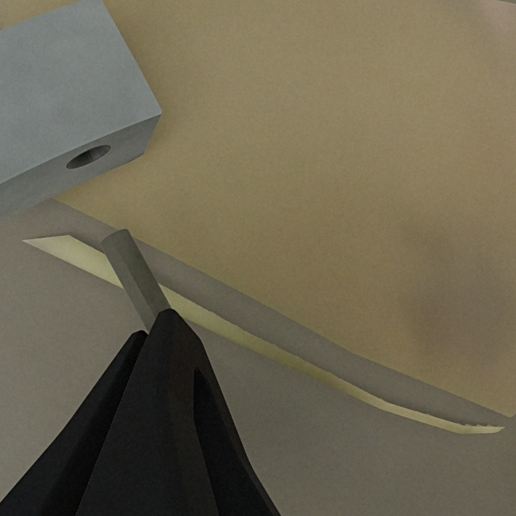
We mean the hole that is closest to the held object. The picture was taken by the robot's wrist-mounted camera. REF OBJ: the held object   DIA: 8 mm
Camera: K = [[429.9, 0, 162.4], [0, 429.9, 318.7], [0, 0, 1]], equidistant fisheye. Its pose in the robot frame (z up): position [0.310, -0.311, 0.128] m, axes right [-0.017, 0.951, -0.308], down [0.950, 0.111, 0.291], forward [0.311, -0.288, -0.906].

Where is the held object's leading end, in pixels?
[113, 236]
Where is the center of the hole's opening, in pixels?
[88, 157]
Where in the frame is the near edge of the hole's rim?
[86, 151]
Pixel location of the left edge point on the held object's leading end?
[99, 244]
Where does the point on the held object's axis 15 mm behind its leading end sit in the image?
[142, 288]
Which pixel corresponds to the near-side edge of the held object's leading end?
[111, 233]
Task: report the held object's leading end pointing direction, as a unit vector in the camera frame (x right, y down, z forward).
[-0.49, -0.87, 0.01]
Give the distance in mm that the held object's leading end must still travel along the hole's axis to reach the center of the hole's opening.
21 mm
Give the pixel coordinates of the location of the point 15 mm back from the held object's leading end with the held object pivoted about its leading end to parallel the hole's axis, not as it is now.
[139, 290]
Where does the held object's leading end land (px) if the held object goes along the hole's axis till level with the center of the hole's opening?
[78, 163]
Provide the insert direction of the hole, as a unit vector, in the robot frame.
[-0.89, -0.46, 0.00]
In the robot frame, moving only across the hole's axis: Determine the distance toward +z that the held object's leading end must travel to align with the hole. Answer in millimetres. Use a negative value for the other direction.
0
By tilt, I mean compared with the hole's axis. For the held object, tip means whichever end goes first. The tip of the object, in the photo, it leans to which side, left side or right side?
left
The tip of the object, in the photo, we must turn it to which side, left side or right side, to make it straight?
right
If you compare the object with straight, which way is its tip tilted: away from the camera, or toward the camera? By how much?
Away from the camera, 8 degrees
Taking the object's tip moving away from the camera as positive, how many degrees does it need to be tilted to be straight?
-8°
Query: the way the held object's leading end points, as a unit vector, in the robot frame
[-0.82, -0.56, -0.11]
